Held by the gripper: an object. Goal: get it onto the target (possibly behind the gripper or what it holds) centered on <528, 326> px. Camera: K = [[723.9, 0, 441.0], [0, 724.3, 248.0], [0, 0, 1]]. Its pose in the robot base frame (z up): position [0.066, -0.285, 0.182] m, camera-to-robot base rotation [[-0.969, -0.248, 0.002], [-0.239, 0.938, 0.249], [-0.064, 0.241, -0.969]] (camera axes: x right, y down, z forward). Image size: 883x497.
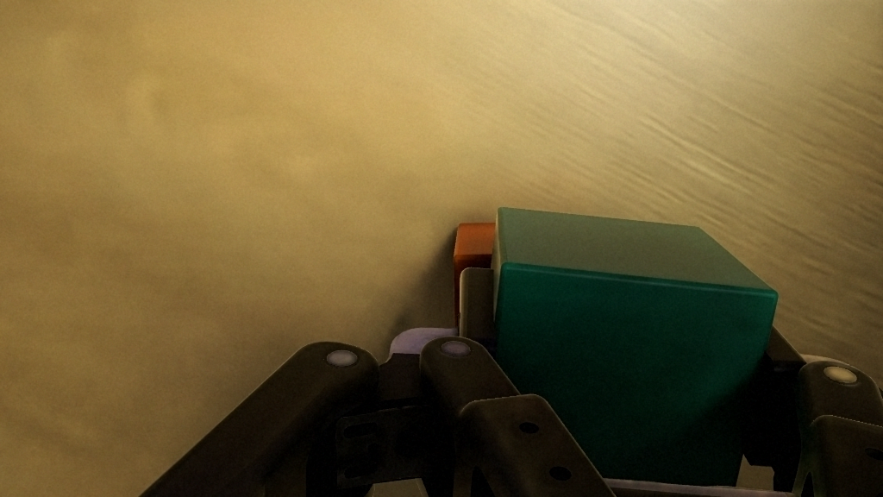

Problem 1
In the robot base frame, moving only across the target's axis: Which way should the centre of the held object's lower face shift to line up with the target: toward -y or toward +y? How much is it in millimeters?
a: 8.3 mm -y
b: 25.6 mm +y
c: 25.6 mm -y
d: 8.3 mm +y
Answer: d

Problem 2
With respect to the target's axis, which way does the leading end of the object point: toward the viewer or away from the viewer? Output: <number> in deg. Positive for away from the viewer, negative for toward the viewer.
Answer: -0.9

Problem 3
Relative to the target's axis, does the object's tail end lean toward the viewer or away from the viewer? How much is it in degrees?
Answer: 0.9 degrees away

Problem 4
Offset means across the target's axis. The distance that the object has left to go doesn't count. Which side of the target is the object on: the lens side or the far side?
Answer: the lens side

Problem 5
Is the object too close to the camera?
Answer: Yes.

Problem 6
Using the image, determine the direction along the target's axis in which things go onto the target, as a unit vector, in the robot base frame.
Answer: [0.00, 0.00, -1.00]

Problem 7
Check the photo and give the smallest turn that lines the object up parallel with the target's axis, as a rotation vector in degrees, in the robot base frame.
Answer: [1, 1, 0]

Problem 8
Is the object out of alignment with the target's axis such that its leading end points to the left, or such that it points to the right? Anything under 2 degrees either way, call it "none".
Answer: none

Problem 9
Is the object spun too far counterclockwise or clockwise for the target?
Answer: Clockwise

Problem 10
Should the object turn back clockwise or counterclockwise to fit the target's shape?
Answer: counterclockwise

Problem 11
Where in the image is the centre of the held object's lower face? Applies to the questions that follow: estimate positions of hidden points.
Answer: [584, 312]

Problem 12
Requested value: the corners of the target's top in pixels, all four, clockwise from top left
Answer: [452, 254], [607, 252], [602, 395], [455, 395]

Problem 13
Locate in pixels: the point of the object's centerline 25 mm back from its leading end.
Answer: [599, 351]

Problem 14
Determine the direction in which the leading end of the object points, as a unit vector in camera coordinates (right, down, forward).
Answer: [0.05, -0.26, 0.97]

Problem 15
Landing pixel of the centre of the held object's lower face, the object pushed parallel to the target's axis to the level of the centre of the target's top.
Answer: [582, 308]

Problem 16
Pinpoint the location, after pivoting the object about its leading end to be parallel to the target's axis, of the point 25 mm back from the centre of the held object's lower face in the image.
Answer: [598, 349]

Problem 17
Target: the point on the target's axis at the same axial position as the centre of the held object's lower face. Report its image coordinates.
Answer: [529, 330]

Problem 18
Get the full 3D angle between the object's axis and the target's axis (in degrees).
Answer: 1.0
